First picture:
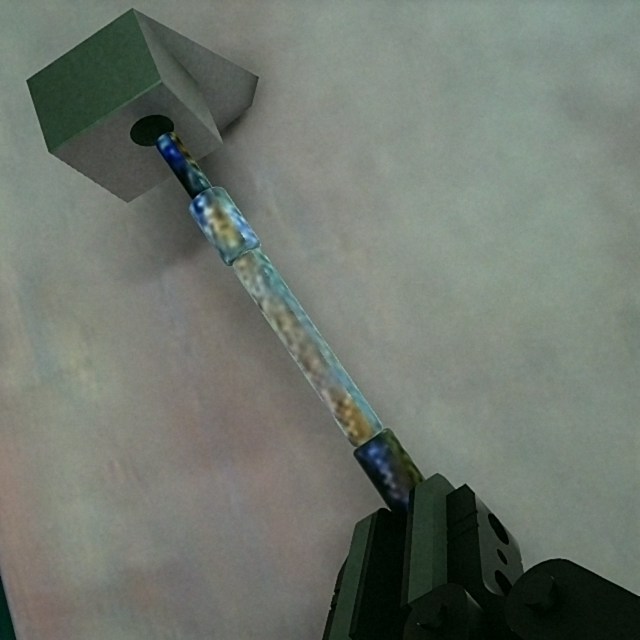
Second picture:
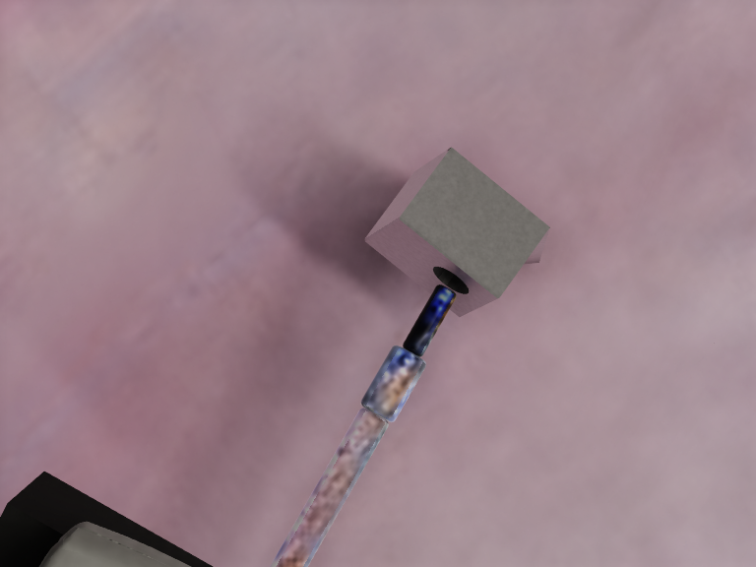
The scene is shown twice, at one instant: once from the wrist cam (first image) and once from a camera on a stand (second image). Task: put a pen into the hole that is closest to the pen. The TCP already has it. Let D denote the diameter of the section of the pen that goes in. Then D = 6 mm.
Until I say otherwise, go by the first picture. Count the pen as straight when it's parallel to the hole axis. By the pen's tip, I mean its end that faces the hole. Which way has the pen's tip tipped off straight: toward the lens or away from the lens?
Toward the lens, by 9.3°.

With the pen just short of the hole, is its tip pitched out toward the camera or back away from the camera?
Out toward the camera

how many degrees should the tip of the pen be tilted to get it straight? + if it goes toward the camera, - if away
-9.3°

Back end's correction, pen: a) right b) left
b

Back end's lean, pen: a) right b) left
a

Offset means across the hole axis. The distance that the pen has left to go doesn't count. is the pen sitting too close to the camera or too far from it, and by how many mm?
too far from the camera, 2.6 mm

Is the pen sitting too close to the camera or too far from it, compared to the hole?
Too far

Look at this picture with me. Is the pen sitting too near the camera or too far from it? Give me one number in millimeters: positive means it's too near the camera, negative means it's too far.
-2.6 mm

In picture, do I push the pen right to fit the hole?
No
